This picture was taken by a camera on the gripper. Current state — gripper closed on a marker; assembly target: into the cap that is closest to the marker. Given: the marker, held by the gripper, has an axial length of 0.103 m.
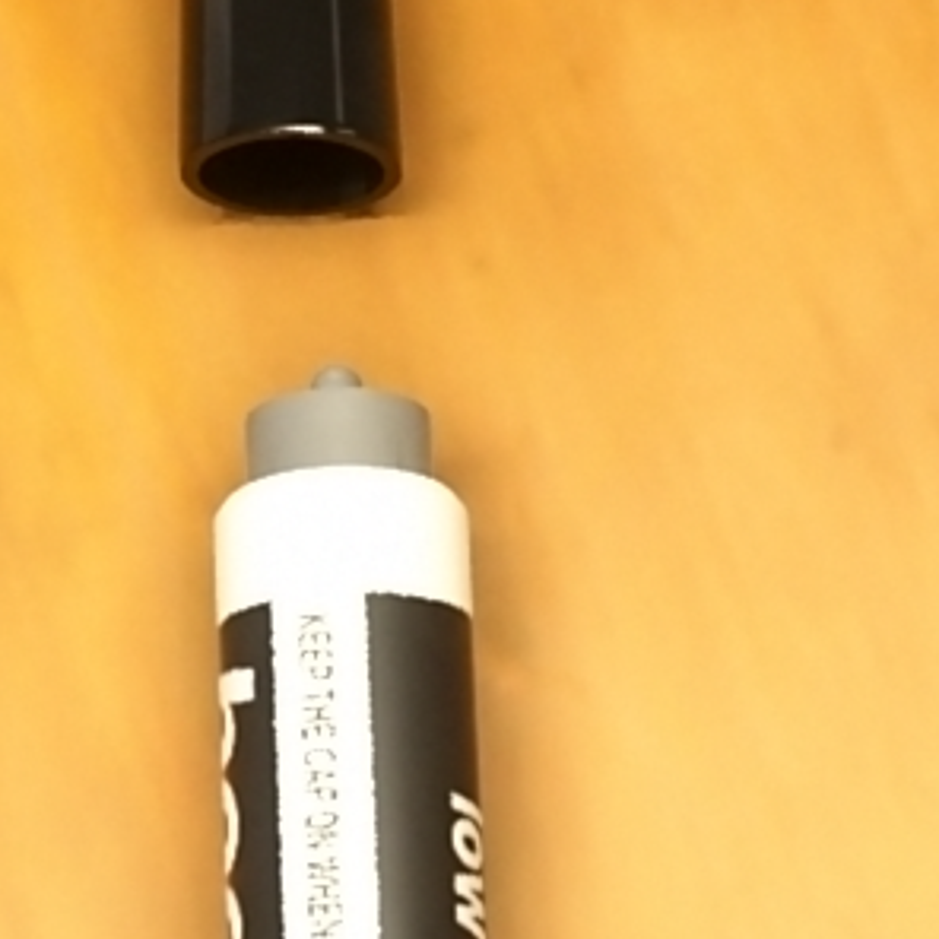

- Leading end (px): [335, 365]
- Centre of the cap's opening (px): [292, 175]
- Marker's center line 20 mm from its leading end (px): [346, 633]
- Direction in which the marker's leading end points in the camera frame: [-0.05, -0.98, 0.20]
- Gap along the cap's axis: 17.3 mm
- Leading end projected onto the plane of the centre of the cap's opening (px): [328, 135]
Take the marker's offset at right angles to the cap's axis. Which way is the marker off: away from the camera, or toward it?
toward
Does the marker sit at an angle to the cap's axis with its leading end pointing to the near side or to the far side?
Far side
